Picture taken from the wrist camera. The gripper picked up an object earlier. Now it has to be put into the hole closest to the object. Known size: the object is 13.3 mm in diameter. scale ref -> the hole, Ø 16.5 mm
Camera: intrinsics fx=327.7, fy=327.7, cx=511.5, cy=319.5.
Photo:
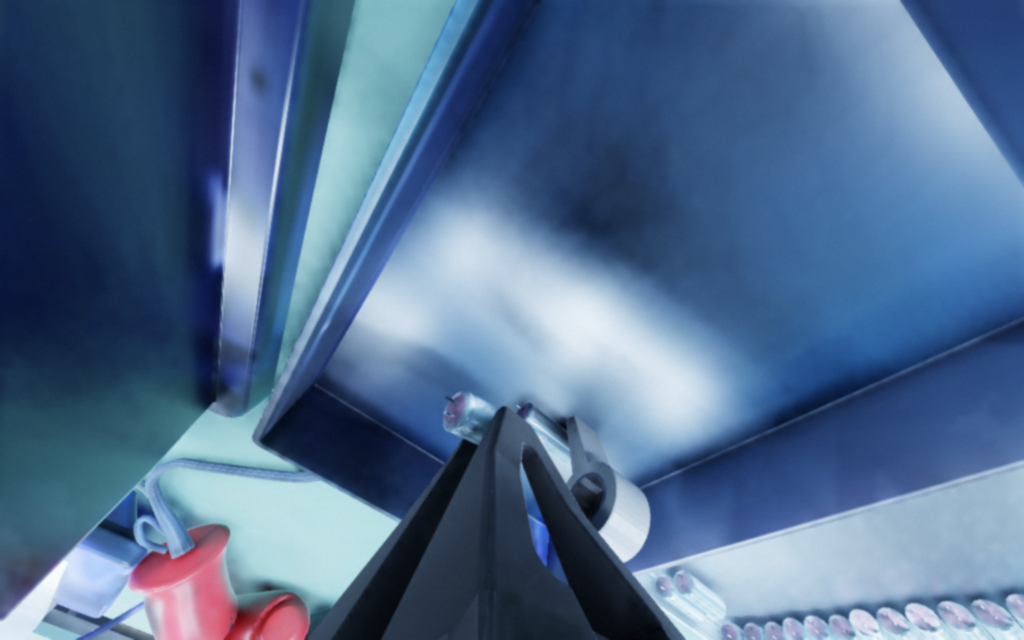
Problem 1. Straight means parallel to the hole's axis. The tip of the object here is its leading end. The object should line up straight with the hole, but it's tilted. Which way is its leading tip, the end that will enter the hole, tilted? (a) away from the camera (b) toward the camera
a

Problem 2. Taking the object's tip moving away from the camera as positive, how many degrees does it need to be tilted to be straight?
-17.5°

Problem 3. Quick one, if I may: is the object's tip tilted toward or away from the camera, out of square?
Away

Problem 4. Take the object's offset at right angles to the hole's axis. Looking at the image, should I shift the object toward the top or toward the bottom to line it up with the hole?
Shift it toward the bottom of the image.

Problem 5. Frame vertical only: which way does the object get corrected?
Toward the bottom

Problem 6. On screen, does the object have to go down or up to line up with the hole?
Down

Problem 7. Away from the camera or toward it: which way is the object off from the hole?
away

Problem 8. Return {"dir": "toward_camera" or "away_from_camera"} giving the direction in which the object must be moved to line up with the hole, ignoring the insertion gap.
{"dir": "toward_camera"}

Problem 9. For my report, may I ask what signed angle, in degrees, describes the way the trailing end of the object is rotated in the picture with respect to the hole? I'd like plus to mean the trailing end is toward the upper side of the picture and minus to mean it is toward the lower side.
-5.8°

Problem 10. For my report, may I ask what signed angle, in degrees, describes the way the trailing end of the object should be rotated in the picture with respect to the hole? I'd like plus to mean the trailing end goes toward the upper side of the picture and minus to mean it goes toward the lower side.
+5.8°
